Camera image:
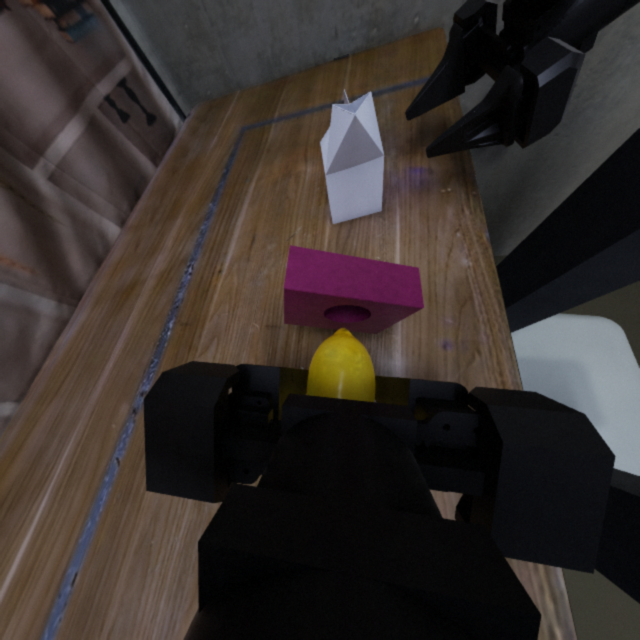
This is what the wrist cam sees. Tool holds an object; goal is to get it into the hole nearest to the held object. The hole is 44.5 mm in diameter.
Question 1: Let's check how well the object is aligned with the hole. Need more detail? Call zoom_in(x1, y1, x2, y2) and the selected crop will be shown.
zoom_in(290, 270, 420, 400)
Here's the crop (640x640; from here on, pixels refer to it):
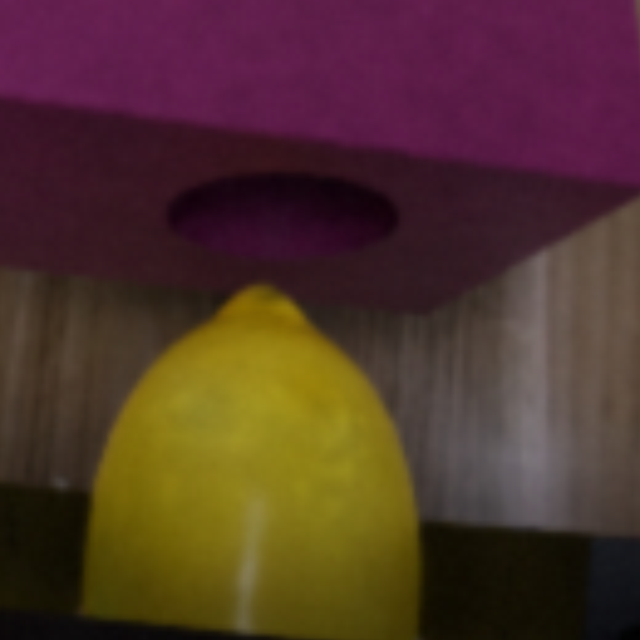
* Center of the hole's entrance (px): (280, 220)
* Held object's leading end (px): (262, 284)
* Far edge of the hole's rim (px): (278, 259)
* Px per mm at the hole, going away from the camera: 1.9
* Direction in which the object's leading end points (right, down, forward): [0.08, -0.95, 0.31]
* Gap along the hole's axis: 12 mm
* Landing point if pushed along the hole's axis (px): (264, 228)
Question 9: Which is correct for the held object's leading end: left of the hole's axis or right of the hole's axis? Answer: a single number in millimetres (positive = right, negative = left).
-3
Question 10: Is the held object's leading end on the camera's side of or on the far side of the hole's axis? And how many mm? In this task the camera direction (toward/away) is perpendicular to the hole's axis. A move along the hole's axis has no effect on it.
Can't tell exactly from this view: somewhere between 6 mm to the camera's side and 6 mm to the far side. A closer look or another angle would help.
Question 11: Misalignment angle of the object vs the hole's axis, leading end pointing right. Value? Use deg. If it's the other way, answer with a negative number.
1.4
